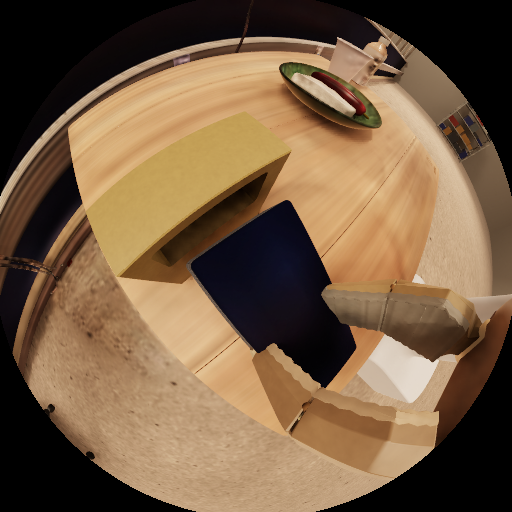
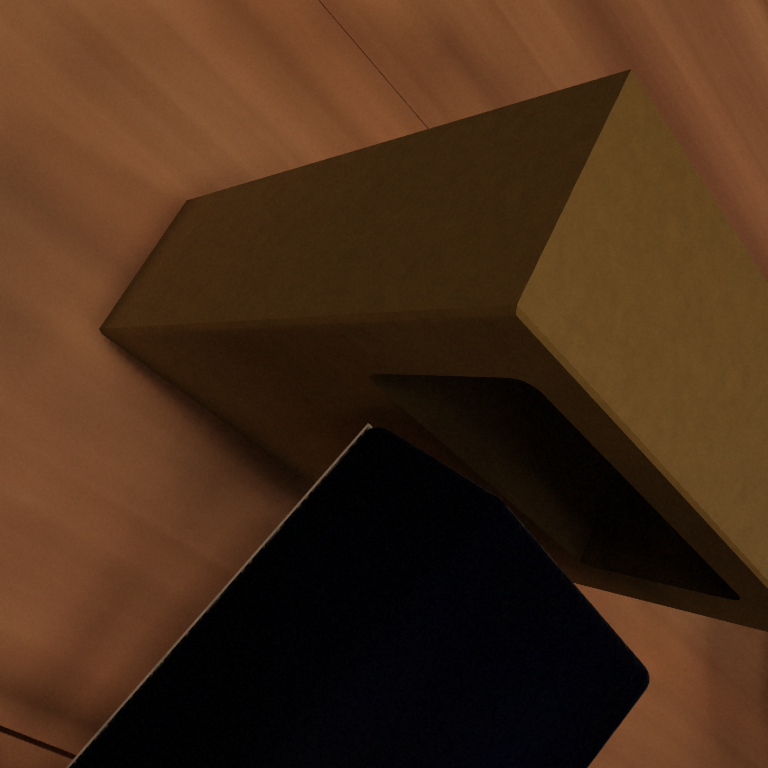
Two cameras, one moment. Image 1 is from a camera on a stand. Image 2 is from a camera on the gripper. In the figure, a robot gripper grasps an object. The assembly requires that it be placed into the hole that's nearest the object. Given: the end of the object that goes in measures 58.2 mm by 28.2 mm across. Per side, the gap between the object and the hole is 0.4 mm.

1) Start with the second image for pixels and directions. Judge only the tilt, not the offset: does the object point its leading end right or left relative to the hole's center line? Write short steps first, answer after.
Leading end at x=526, y=553
30 mm back along its center line: x=396, y=715
If it were straight, that would be at x=442, y=750
The difference has a component of 57.1 px left
At about 7.27 px/mm, that's 57.1 / 7.27 = 7.9 mm
Its back end leans asin(7.9 / 30) = 15° that way, so its leading end points right
=> Right

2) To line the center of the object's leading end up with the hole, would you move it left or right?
Right

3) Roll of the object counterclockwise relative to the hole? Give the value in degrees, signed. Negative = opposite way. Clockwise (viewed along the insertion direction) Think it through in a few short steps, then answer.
Across its leading end, its midline runs from x=469, y=513 to x=593, y=600
Matched to the hole, that would run from x=474, y=519 to x=588, y=594
So it's rolled about 8° clockwise
=> -8

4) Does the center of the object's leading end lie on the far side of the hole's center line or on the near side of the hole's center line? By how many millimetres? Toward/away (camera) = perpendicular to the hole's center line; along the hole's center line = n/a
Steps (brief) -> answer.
The second image: leading end at x=526, y=553, hole at x=561, y=492
The first image: leading end at x=235, y=229, hole at x=213, y=221
Let g be the gap along the axis, d the offset away from the second image's camera, and s the offset to the right in the second image
s ≈ -1.2 mm
In the second image it looks 10.4 mm out along the axis: 0.95 g + 0.31 d = 10.4
In the first image it looks 5.5 mm across the axis (right is positive): 0.61 d + 0.79 s = 5.5
Solving: g = 7.5 mm, d = 10.6 mm
=> Far side, 10.6 mm

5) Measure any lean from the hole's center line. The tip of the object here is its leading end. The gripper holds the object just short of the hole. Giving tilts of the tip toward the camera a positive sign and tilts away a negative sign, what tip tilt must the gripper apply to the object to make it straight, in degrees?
-7°

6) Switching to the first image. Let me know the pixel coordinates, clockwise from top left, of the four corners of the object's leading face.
x=184, y=263, x=263, y=209, x=289, y=197, x=189, y=264

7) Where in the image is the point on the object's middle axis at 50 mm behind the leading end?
x=283, y=306

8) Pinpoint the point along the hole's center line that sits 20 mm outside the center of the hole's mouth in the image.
x=242, y=255

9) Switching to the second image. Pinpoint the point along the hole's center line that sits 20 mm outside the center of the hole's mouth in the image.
x=505, y=624

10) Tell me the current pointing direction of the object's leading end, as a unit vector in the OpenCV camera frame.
[0.65, -0.74, 0.16]

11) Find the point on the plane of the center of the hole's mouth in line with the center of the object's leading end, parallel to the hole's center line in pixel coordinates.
x=545, y=509

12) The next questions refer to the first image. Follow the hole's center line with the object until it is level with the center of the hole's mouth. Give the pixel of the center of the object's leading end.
x=225, y=218

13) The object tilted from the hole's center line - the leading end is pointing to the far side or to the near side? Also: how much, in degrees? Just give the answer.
Near side, 14°

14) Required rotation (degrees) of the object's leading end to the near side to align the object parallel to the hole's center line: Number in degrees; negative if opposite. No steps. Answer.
-14
